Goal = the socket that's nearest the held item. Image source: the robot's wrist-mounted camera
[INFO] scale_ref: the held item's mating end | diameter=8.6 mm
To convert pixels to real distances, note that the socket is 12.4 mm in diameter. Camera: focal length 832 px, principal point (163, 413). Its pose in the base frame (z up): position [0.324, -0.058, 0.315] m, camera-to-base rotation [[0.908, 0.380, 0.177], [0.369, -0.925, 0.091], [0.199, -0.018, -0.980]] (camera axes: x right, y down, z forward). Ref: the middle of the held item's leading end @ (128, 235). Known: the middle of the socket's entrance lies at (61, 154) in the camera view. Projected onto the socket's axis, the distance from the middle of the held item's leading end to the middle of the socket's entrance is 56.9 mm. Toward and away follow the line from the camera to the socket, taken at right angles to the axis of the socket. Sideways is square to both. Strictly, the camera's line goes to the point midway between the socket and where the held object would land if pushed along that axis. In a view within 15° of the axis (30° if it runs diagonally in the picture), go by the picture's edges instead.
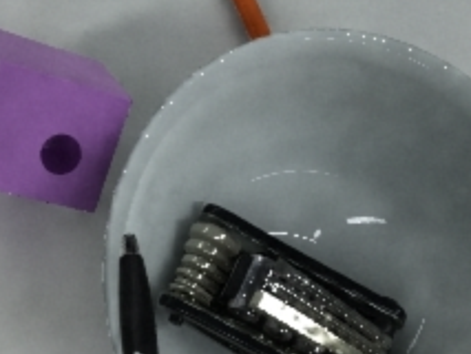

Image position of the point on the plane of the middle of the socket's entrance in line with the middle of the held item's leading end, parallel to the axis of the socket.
(77, 151)
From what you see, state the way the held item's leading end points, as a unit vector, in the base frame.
[-0.39, 0.86, -0.34]
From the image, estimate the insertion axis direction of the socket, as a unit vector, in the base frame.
[-0.37, 0.52, -0.77]
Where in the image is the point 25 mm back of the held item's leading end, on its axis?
(137, 326)
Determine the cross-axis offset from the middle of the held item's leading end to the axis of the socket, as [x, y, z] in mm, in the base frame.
[-4.1, -3.1, -0.1]
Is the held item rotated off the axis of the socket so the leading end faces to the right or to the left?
Right
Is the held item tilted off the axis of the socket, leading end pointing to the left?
No
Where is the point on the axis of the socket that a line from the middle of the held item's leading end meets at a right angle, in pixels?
(108, 240)
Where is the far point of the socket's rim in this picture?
(71, 171)
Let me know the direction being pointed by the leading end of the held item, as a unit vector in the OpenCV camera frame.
[-0.10, -0.93, 0.34]
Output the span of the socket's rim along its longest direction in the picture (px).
42 px
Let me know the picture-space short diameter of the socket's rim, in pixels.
40 px
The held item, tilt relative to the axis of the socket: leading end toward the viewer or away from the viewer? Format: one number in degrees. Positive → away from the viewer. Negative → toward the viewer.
-25
